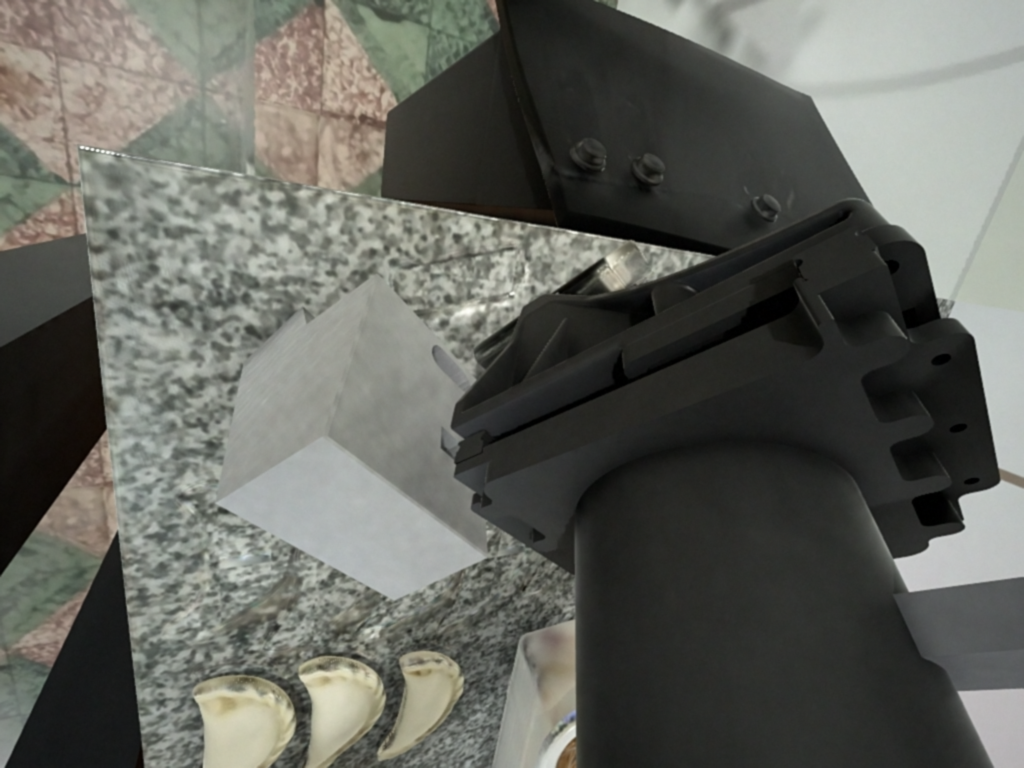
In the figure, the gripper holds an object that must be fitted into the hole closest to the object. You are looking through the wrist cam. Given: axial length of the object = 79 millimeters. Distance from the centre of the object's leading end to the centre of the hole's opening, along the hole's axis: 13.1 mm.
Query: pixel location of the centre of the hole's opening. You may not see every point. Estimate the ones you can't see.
(452, 369)
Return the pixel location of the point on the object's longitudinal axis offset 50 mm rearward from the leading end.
(583, 304)
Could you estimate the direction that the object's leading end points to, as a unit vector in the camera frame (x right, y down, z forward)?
[-0.78, 0.49, 0.38]
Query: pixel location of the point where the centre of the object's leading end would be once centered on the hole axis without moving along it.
(476, 355)
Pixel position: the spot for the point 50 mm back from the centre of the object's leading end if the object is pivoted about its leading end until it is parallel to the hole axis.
(587, 308)
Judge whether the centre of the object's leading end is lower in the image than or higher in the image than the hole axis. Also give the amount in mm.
lower, 7.5 mm
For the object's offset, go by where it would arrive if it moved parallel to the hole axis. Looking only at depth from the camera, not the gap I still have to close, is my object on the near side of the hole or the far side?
It's on the far side.
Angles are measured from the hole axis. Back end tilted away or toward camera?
toward
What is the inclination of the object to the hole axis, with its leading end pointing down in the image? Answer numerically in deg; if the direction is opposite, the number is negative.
2.6
